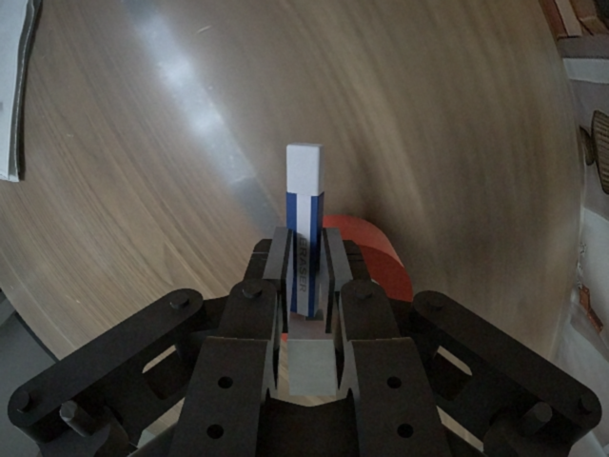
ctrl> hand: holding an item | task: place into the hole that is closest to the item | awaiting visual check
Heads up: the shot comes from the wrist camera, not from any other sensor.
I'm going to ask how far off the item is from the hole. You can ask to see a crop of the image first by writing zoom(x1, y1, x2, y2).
zoom(240, 220, 350, 330)
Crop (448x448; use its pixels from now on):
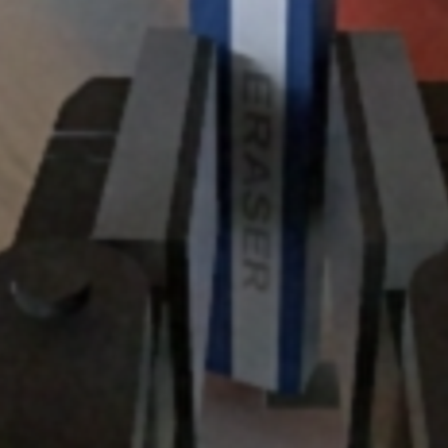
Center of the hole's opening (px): (320, 384)
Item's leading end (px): (259, 365)
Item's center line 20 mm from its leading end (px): (261, 228)
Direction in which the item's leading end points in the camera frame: [-0.01, 0.89, 0.45]
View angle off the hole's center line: 47 deg
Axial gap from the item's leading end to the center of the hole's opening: 3 mm
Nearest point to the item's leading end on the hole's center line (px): (321, 368)
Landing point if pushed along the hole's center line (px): (259, 381)
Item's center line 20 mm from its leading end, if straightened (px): (260, 224)
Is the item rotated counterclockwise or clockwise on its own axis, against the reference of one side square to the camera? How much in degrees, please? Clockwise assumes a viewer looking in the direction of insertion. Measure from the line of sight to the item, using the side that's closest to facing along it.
22 deg clockwise
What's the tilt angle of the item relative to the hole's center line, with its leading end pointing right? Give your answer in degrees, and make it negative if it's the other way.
0
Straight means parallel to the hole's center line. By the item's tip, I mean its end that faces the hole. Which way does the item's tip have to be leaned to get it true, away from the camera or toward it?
Toward
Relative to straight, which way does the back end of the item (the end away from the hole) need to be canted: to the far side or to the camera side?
Far side
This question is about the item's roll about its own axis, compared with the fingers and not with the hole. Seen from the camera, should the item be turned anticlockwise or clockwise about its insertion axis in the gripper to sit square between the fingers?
Anticlockwise
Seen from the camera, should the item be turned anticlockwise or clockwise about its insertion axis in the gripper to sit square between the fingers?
Anticlockwise
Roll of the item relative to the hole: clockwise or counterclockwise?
Clockwise
